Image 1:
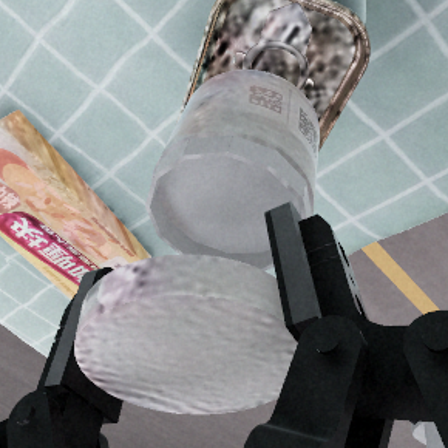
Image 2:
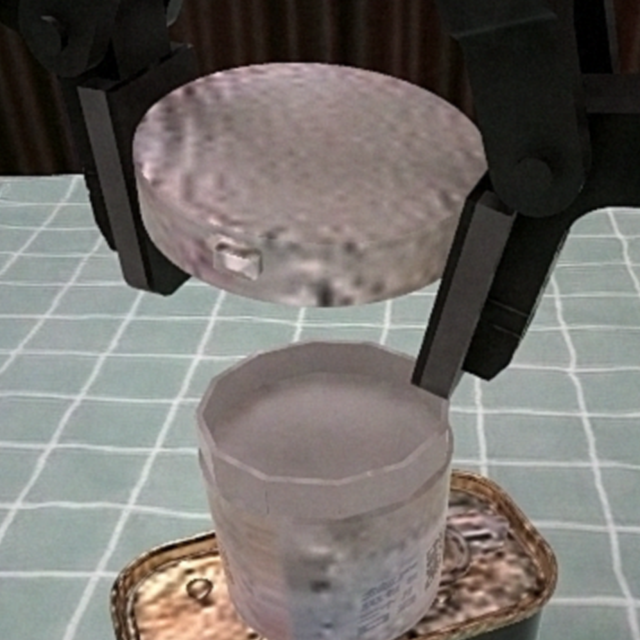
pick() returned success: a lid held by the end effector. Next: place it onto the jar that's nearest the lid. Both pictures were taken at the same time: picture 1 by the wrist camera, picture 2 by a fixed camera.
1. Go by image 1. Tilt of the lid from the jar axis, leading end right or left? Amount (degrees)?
11.3° left

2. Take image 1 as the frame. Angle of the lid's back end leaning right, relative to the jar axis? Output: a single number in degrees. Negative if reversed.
11.3

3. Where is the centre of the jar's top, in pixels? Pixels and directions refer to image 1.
(225,218)

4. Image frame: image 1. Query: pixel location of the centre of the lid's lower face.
(192,325)

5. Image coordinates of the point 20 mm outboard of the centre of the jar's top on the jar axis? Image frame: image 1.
(210,269)

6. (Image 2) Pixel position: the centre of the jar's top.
(324,403)

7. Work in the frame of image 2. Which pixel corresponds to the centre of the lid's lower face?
(313,202)

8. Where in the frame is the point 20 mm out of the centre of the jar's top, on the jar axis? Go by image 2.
(318,309)

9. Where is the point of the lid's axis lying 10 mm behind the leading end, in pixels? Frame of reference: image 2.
(314,144)

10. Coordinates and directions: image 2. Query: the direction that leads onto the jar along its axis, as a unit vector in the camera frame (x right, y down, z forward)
[0.02, 0.79, 0.61]

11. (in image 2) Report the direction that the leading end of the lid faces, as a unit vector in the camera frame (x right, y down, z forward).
[-0.07, 0.67, 0.74]

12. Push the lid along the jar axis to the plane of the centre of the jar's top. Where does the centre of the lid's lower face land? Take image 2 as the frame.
(325,401)

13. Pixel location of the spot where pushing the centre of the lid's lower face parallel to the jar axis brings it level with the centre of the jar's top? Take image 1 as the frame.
(223,217)
